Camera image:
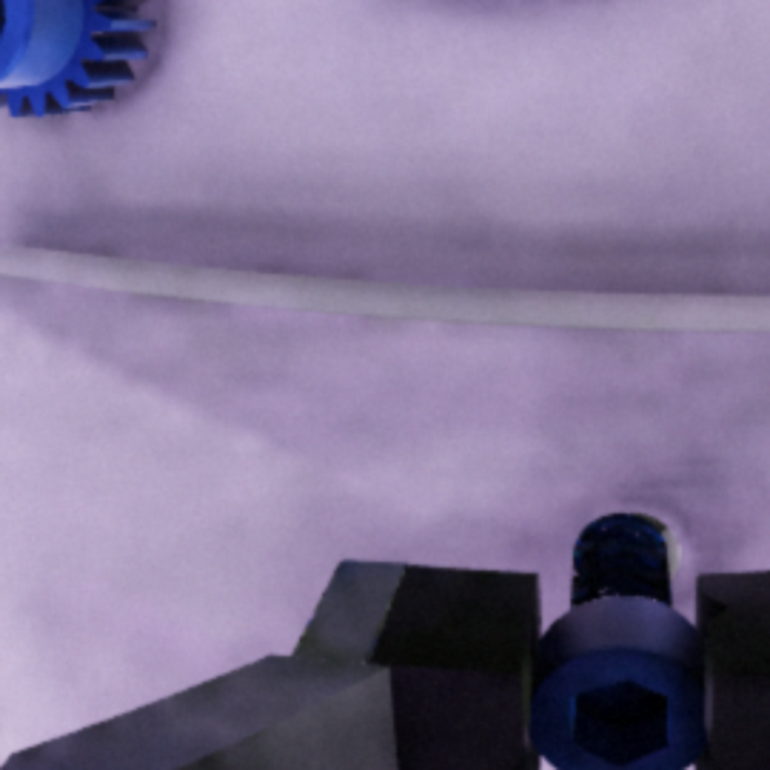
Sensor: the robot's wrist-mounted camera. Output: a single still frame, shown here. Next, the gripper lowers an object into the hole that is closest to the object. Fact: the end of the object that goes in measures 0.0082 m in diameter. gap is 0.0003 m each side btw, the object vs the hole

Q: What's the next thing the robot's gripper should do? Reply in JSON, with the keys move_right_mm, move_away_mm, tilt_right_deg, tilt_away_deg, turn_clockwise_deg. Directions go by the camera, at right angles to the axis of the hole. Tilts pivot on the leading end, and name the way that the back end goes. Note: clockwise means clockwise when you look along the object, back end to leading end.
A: {"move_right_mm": 1.1, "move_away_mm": 3.4, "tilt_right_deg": -3, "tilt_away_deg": -1, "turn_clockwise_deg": 0}

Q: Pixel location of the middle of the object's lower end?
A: [620, 550]

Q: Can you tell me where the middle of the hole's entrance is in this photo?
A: [631, 555]

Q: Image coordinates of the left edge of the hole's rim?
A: [583, 549]

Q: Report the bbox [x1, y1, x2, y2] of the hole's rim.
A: [583, 513, 679, 595]

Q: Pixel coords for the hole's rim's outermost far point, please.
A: [626, 596]

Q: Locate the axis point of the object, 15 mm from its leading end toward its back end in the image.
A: [619, 635]

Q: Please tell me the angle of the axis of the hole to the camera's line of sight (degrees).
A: 26.3

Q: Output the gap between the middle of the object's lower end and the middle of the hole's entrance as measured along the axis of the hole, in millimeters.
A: 6

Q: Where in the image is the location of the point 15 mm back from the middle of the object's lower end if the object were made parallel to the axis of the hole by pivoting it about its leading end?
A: [608, 631]

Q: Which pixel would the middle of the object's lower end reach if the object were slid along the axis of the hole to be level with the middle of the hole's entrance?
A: [624, 522]

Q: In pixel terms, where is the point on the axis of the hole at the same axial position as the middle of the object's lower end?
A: [628, 584]
